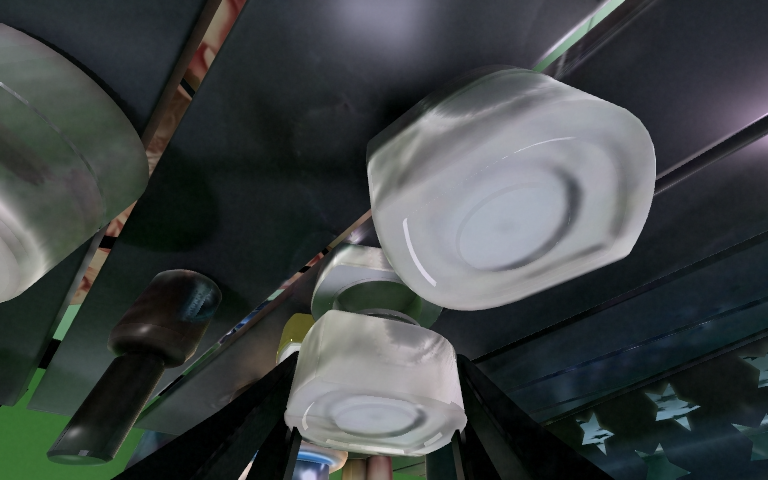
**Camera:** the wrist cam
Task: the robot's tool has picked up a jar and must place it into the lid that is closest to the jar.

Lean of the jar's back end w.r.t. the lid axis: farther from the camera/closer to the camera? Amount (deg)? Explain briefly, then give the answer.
Leading end at (377, 338)
20 mm back along its center line: (375, 392)
If it were straight, that would be at (380, 394)
The difference has a component of 1.7 px closer to the camera
At about 1.23 px/mm, that's 1.7 / 1.23 = 1.4 mm
Its back end leans asin(1.4 / 20) = 4° that way, so its leading end points farther from the camera
So: closer, 4°
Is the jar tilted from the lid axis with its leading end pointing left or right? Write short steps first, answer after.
Leading end at (377, 338)
20 mm back along its center line: (375, 392)
If it were straight, that would be at (380, 394)
The difference has a component of 4.1 px left
At about 3.05 px/mm, that's 4.1 / 3.05 = 1.3 mm
Its back end leans asin(1.3 / 20) = 4° that way, so its leading end points right
So: right
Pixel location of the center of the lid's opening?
(377, 311)
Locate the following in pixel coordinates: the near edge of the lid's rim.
(376, 280)
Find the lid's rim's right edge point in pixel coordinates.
(422, 308)
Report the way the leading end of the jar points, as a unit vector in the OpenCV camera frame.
[0.01, -0.58, 0.81]
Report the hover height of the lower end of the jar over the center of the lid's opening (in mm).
12.6 mm
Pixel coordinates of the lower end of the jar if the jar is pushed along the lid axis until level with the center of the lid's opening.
(376, 311)
